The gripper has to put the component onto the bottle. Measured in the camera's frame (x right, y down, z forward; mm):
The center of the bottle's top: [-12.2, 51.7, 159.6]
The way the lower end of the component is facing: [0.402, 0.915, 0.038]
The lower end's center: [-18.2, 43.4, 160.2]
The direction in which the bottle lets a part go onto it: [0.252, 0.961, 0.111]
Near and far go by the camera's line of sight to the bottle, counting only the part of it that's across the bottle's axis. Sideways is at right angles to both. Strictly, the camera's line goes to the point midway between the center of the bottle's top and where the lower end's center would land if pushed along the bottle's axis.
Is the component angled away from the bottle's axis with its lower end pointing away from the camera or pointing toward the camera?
Toward
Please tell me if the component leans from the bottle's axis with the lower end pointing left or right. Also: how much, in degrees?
Right, 8.2°
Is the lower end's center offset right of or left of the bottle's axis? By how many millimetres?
Left, 3 mm
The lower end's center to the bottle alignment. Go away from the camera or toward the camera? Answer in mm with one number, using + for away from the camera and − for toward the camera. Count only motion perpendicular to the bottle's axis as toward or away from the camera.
-2
